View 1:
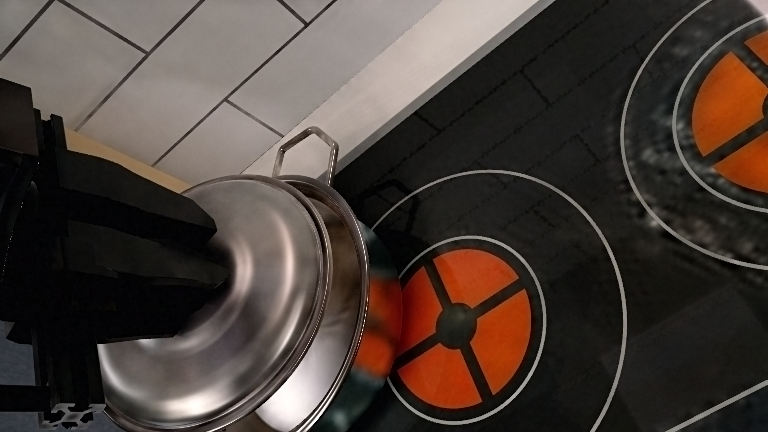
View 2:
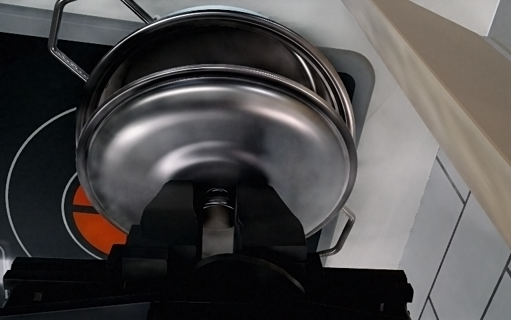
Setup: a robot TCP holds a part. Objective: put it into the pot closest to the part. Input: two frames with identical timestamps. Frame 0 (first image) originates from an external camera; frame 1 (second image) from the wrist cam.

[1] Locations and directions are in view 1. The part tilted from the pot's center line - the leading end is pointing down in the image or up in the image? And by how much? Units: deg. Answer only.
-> Down, 11°
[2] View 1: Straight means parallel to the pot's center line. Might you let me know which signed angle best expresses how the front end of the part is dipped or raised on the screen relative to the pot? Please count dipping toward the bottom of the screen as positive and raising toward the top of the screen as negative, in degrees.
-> +11°
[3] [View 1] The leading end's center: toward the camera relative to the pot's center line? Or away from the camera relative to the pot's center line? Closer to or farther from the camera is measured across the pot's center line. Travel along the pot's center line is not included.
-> Away
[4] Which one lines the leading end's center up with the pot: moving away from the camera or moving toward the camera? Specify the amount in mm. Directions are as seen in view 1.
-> Toward, 1 mm
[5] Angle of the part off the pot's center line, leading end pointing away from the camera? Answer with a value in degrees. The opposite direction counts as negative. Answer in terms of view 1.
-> 11
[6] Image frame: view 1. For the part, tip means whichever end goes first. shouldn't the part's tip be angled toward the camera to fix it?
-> yes
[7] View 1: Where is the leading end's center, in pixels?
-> (203, 295)
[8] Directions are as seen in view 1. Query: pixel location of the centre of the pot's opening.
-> (250, 309)
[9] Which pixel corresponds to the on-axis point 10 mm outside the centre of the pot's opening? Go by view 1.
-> (227, 302)
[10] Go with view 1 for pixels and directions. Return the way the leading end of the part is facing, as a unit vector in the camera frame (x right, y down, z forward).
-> [0.35, 0.49, 0.80]
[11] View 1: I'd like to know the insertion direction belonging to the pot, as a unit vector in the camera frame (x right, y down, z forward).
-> [0.58, 0.34, 0.74]
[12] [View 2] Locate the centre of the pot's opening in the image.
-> (216, 149)
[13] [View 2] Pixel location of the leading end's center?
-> (218, 175)
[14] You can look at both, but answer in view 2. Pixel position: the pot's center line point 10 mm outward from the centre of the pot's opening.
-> (216, 163)
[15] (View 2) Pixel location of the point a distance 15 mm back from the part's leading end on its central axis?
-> (217, 210)
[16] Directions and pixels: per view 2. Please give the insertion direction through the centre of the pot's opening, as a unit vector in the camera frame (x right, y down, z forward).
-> [-0.05, -0.50, 0.86]
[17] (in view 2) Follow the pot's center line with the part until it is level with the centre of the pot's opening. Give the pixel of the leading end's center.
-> (218, 146)
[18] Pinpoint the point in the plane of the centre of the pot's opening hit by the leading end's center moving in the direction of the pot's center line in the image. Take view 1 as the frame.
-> (247, 309)
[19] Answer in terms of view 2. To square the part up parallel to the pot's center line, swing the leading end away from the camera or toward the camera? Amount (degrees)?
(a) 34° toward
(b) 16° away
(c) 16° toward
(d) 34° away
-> b
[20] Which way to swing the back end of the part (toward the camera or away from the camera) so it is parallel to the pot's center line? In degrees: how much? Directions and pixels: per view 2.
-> Toward, 16°
